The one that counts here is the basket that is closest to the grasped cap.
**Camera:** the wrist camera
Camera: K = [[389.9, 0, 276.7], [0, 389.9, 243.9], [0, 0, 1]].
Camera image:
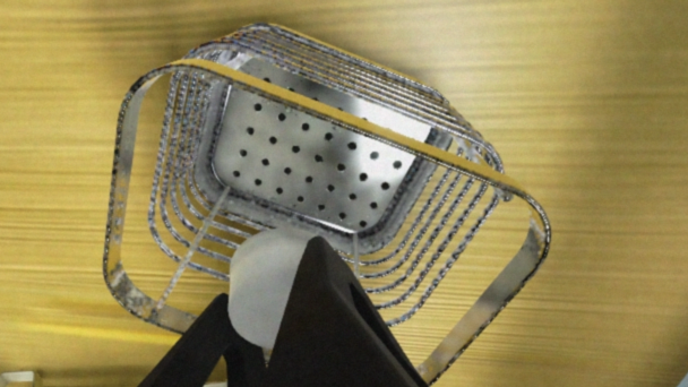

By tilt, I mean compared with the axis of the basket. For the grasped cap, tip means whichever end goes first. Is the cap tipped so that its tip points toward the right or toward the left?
Its tip points toward the left.

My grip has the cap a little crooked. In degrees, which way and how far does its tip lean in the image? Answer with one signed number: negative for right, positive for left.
9°

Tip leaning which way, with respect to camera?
Toward the camera.

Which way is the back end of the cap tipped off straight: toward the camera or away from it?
The back end is tipped away from the camera.

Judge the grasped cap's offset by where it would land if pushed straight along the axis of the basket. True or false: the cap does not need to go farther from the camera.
True

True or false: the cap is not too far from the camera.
False

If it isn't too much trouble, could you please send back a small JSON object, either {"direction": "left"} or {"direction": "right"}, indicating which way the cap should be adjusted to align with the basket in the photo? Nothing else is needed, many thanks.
{"direction": "right"}

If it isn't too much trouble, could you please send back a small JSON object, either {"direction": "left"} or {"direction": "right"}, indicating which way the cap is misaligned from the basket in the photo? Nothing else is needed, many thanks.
{"direction": "left"}

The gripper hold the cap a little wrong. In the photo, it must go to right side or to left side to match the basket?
Right side
